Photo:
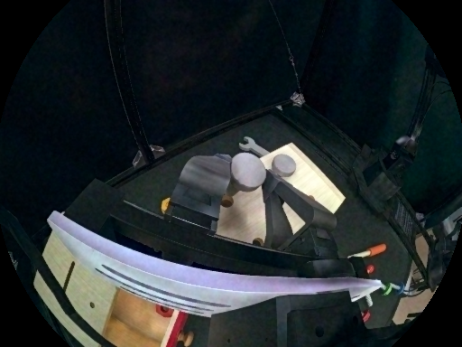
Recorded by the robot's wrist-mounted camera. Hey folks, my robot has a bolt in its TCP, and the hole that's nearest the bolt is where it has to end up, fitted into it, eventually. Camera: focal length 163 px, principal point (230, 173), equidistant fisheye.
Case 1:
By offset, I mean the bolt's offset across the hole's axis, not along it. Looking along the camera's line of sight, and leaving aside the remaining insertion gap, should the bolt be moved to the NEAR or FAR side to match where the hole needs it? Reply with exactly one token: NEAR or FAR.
NEAR
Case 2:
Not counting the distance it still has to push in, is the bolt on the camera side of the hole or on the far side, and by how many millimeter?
On the far side, 10.4 mm.
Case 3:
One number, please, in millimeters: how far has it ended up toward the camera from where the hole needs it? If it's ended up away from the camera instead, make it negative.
-10.4 mm
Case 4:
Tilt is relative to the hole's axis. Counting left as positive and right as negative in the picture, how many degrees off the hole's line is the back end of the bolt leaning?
-13°
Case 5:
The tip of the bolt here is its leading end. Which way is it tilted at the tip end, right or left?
left
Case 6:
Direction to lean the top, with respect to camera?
Away from the camera.
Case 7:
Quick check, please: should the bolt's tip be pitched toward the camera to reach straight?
Yes
